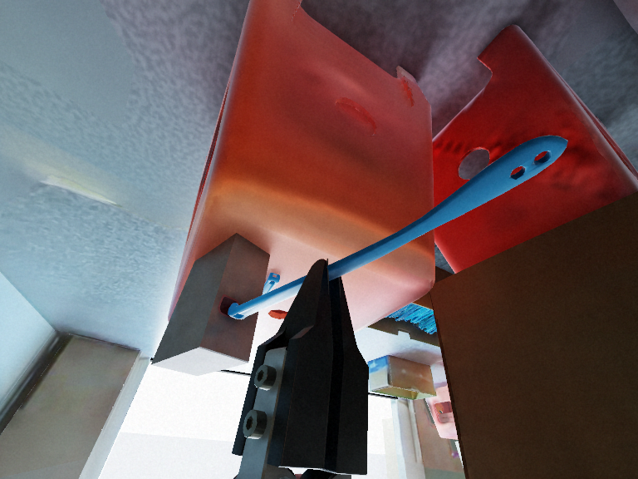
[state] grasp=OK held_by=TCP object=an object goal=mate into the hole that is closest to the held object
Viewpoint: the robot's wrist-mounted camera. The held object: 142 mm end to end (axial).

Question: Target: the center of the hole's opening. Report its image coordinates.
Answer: x=228, y=306
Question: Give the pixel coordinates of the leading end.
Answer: x=234, y=313
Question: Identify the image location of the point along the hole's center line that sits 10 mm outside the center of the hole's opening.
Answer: x=240, y=301
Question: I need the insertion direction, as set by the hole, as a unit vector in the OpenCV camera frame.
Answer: [-0.76, 0.40, 0.52]
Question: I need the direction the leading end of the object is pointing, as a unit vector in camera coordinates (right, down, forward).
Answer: [-0.72, 0.44, 0.54]
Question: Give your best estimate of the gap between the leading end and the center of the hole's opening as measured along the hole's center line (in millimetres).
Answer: 1.3
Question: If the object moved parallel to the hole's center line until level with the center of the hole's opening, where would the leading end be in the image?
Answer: x=232, y=313
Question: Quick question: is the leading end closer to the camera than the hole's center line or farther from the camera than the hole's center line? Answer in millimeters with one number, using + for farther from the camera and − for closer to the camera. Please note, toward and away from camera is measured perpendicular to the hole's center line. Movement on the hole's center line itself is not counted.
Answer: 0.7
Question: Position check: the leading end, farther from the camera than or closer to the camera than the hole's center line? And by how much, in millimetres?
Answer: 0.7 mm farther
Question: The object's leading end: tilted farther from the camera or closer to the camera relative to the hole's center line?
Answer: Farther
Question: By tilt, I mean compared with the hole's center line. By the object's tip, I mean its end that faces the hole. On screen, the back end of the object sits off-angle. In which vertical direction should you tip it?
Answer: Down
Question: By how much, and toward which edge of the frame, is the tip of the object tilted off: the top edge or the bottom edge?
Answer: 3° toward the bottom edge
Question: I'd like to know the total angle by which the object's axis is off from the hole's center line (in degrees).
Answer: 4
